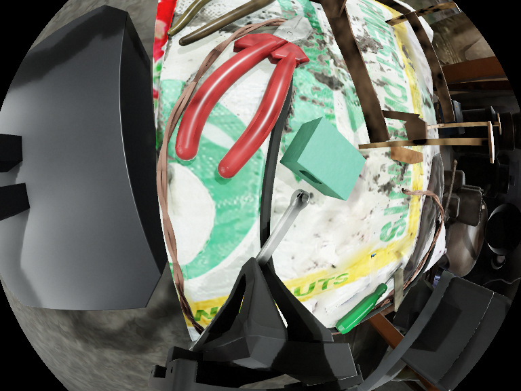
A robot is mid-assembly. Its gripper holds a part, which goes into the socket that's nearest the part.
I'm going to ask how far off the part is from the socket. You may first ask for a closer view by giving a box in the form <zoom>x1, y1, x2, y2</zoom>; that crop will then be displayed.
<zoom>240, 130, 370, 260</zoom>
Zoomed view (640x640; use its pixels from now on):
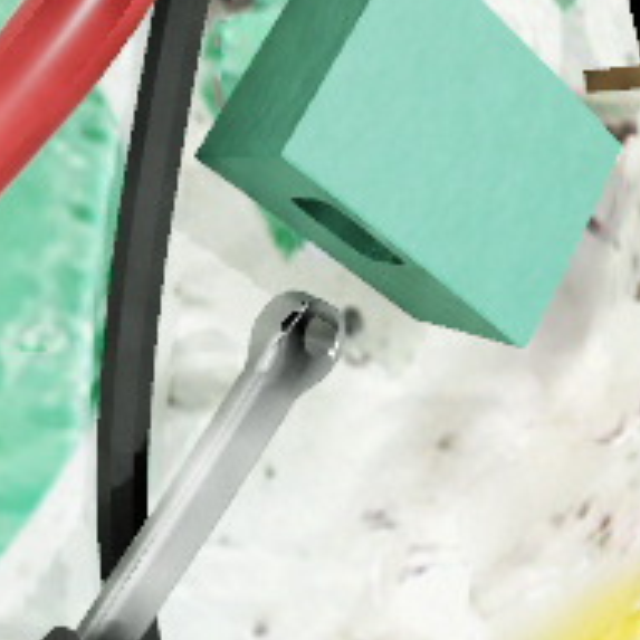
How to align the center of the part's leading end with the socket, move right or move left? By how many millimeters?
2 mm left
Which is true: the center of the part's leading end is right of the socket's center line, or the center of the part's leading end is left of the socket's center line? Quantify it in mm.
2 mm right
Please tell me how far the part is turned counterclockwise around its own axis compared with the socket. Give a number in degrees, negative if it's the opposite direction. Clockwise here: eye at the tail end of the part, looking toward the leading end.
-13
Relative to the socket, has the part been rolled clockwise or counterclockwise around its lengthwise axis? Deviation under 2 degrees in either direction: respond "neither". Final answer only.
Clockwise
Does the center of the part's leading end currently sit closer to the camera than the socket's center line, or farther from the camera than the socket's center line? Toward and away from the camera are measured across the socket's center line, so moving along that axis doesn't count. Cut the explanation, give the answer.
Closer
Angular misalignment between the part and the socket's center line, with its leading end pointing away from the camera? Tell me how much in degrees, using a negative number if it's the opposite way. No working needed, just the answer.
-2
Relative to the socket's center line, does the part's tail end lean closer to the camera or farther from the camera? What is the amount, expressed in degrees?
2 degrees farther
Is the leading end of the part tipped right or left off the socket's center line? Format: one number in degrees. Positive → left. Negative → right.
-1
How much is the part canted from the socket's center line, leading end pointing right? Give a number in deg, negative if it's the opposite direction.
1
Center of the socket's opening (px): (347, 231)
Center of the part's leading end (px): (322, 299)
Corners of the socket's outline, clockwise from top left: (283, 196), (326, 199), (411, 267), (365, 258)
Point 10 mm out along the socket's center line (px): (317, 284)
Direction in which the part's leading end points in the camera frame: [0.53, -0.85, -0.02]
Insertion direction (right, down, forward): [0.52, -0.86, 0.02]
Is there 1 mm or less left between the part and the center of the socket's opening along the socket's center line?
No
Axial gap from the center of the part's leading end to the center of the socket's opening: 13 mm
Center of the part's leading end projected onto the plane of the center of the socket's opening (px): (363, 227)
